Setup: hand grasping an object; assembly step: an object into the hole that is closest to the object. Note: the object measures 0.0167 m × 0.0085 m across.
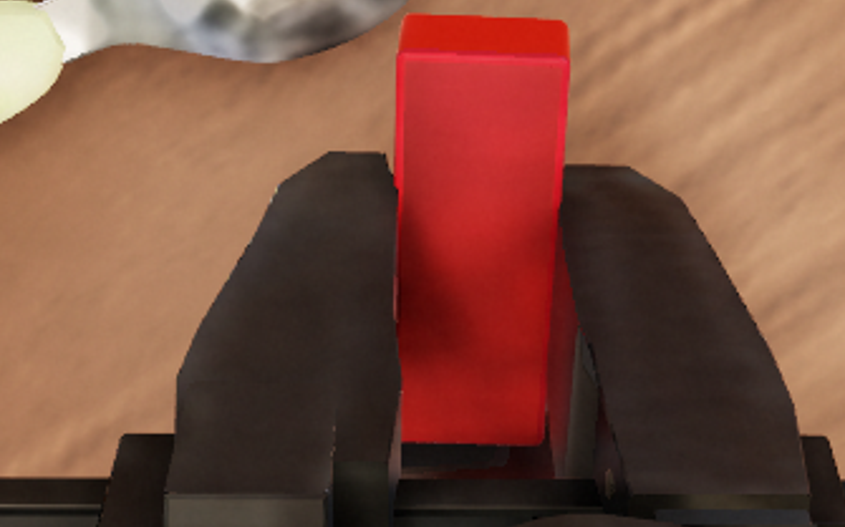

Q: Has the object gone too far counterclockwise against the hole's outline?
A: Yes
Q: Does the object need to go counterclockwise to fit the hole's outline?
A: No
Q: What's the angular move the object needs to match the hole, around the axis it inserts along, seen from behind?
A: 4 degrees clockwise
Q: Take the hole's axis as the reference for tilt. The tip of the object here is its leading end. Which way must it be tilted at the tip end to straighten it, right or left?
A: right
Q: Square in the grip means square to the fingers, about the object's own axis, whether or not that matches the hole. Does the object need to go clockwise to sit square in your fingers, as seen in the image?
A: No
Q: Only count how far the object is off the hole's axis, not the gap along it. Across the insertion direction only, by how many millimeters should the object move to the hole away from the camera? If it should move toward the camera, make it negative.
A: +3.8 mm
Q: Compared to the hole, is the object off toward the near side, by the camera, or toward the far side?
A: Toward the near side, 3.8 mm.
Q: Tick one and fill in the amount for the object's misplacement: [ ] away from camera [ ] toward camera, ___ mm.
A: Toward camera, 3.8 mm
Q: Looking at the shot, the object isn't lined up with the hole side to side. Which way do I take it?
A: Left
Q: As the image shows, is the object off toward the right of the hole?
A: Yes
